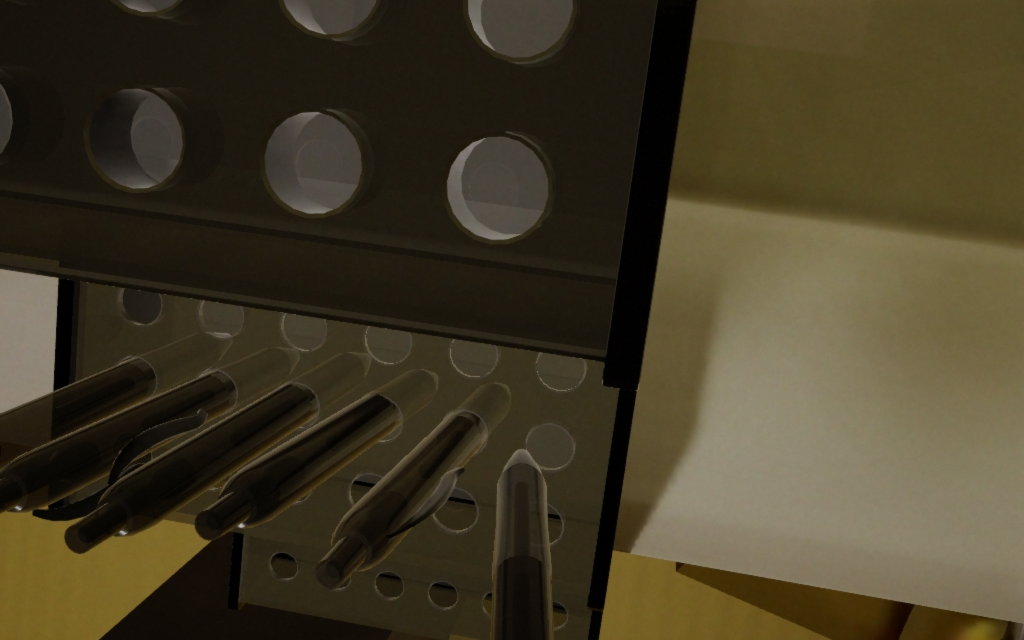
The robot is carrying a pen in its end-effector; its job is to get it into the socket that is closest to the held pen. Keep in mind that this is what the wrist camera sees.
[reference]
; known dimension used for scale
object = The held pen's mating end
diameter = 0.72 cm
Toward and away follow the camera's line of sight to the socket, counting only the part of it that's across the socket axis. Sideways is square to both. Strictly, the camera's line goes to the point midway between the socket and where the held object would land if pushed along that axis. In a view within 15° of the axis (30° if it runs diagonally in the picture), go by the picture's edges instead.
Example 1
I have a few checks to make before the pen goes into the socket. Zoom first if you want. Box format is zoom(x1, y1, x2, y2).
zoom(460, 380, 630, 550)
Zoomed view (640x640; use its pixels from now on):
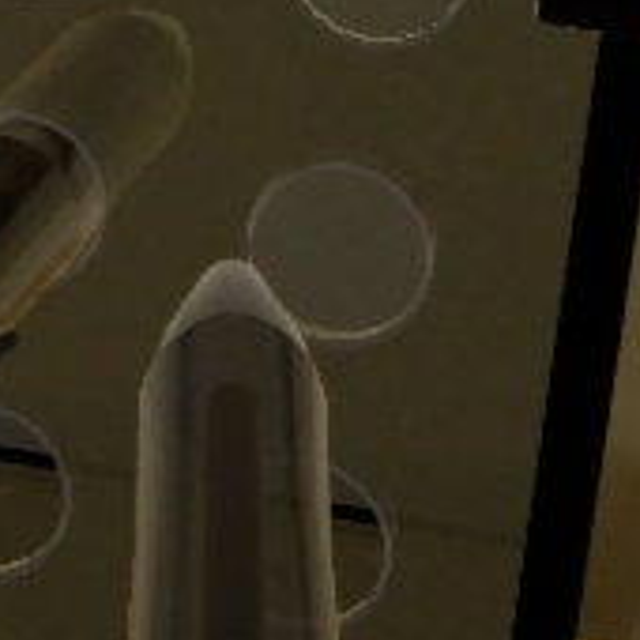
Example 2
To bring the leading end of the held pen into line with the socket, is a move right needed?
Yes
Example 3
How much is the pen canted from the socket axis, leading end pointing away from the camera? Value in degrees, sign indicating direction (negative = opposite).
-5
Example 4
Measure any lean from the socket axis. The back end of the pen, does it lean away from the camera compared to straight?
Yes
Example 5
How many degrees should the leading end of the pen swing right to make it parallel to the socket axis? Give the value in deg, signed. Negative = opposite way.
10
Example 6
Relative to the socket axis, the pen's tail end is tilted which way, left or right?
Right
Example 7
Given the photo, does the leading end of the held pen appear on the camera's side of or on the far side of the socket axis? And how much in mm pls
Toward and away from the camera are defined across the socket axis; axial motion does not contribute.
Far side, 2 mm
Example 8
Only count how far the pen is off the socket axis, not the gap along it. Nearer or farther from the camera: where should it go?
nearer
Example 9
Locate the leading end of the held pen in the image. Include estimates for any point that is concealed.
[232, 281]
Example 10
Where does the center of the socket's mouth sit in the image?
[337, 256]
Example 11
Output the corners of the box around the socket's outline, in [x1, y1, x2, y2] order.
[248, 170, 425, 341]
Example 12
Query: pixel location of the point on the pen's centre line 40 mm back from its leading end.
[233, 604]
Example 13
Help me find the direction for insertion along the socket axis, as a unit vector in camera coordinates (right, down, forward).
[0.14, -0.16, 0.98]
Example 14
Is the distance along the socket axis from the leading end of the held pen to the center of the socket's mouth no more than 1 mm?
No
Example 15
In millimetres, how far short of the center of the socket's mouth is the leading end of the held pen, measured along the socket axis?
6 mm
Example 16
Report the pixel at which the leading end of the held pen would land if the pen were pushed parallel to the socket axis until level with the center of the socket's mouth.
[245, 253]
